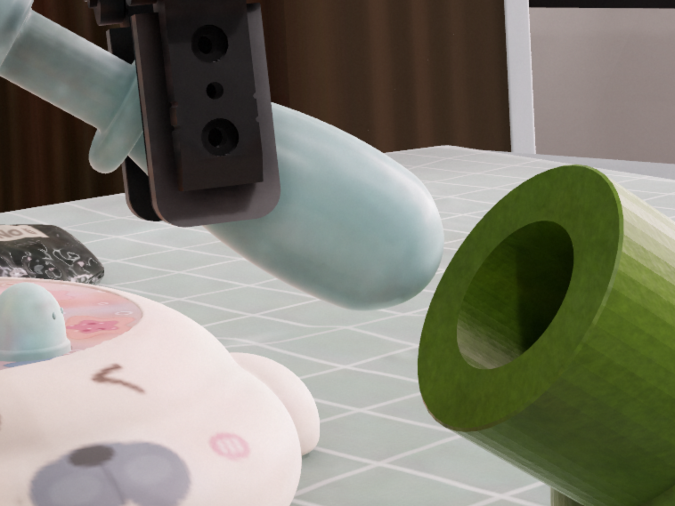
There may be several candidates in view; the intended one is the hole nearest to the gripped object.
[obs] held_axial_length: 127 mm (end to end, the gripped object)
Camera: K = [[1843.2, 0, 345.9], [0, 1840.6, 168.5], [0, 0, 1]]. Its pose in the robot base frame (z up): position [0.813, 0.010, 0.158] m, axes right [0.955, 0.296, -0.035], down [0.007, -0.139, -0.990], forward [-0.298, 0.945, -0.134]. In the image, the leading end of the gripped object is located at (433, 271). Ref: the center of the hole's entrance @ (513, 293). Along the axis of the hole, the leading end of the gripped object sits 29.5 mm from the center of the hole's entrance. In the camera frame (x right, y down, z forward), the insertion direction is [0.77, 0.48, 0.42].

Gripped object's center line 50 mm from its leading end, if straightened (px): (223, 143)
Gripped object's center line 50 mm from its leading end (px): (204, 147)

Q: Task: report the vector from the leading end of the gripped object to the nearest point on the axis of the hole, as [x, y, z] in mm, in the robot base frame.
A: [-9.9, 16.6, 5.6]
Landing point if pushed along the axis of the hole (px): (545, 340)

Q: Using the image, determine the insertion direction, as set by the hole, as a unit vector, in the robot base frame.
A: [0.61, 0.55, -0.56]
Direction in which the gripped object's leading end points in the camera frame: [0.86, 0.47, 0.21]

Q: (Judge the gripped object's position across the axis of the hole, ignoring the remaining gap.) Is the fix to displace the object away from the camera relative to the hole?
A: Yes

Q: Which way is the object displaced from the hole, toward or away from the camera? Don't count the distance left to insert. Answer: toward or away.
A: toward

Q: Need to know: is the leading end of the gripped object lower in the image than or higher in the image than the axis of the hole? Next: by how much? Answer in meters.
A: Lower, 0.0046 m

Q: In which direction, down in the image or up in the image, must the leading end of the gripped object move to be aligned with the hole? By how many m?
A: Up, 0.0046 m

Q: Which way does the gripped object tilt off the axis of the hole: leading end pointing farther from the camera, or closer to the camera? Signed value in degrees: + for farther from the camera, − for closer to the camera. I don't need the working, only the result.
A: -12.3
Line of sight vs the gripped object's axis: 73.7°
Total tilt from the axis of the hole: 12.6°
